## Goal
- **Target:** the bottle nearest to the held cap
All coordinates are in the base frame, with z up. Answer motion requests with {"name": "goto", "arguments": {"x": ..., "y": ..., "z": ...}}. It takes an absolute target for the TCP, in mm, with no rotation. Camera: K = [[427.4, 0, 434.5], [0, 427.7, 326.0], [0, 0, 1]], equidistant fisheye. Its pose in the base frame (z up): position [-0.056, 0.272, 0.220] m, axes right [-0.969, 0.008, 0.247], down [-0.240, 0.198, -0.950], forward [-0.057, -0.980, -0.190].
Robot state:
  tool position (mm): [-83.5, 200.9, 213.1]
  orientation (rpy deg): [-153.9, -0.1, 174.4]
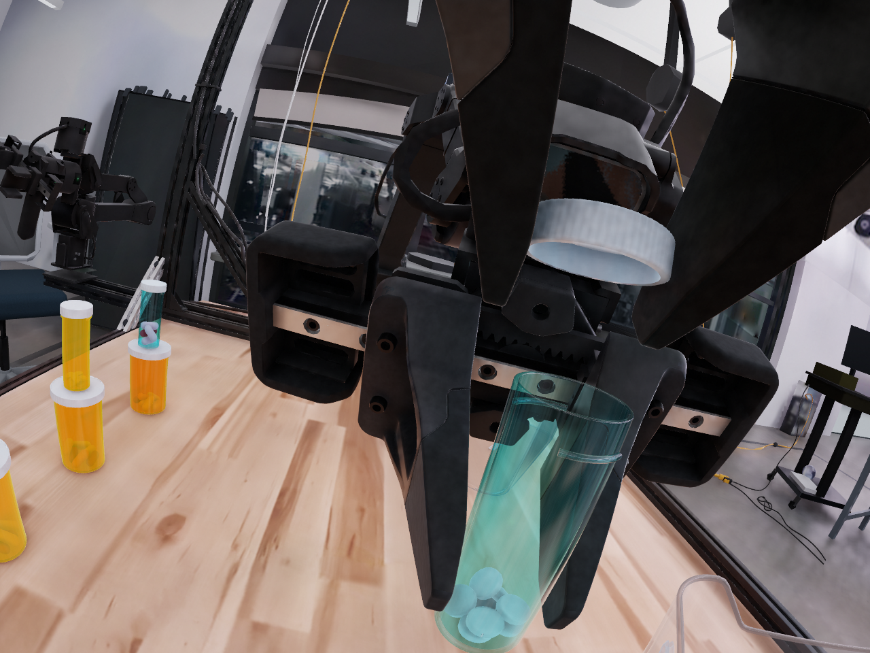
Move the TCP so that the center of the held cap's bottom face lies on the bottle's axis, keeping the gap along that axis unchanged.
{"name": "goto", "arguments": {"x": -87.2, "y": 201.0, "z": 213.1}}

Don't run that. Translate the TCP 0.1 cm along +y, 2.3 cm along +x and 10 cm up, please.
{"name": "goto", "arguments": {"x": -60.5, "y": 201.9, "z": 313.1}}
